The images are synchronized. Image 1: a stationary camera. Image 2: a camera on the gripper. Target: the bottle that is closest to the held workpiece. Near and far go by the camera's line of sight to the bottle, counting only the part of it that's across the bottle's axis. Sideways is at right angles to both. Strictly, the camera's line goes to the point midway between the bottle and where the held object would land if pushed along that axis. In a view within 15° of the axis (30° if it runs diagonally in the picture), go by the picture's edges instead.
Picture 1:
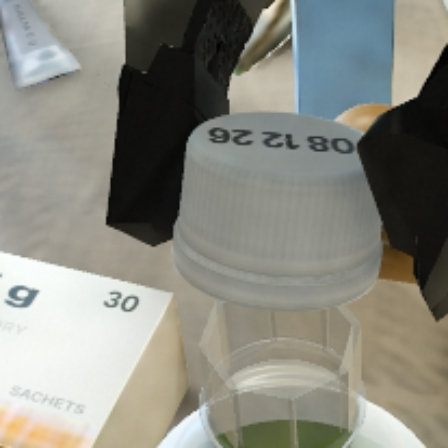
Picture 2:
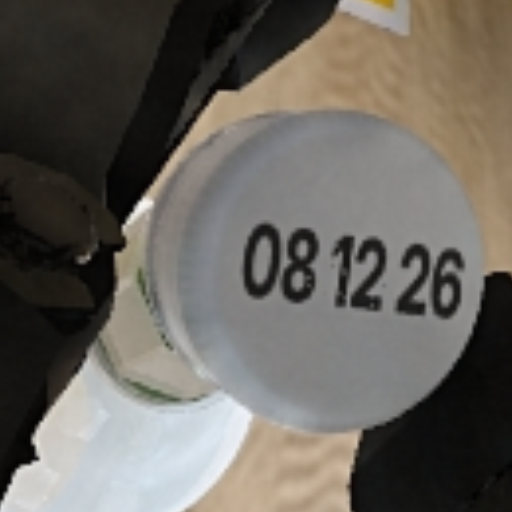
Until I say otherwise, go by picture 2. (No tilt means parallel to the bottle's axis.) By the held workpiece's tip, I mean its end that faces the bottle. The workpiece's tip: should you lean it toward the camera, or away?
toward
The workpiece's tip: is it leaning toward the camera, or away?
away
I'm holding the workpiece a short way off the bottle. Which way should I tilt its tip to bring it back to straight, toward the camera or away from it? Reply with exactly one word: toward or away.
toward
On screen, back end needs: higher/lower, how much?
Higher, 12°
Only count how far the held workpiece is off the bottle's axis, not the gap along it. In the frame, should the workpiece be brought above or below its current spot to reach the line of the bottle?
Above
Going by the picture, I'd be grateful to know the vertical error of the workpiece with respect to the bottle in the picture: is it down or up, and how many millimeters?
Down, 1 mm
